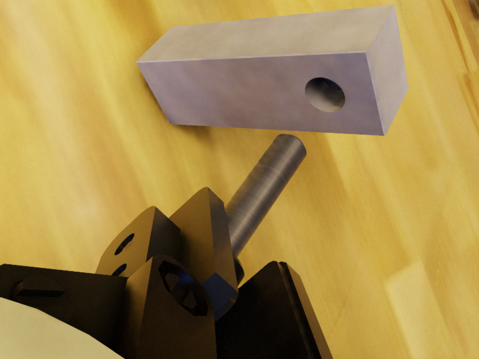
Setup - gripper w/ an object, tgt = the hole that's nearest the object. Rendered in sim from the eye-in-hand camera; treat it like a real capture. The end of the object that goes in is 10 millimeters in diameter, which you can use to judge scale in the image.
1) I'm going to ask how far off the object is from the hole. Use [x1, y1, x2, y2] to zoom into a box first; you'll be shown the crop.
[170, 40, 400, 270]
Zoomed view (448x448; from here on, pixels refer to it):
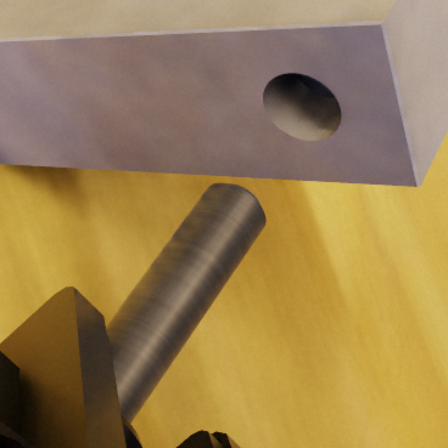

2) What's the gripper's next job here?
Swing the object's back end 2° right and 5° towards the camera, pivoting on its leading end. Shift the object 4 mm towards the camera. Then slide it straight in.

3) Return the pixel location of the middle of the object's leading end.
(240, 201)

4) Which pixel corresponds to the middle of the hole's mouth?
(301, 107)

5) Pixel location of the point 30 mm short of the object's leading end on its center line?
(130, 356)

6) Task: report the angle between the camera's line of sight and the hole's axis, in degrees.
44°

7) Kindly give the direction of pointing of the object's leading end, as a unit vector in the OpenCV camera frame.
[0.53, -0.71, 0.46]

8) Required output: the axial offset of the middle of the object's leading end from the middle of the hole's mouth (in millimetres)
19 mm

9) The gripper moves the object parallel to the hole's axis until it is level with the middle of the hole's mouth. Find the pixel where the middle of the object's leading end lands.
(291, 121)

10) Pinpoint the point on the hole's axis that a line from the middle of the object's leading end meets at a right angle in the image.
(250, 188)

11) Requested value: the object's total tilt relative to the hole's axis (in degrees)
5°
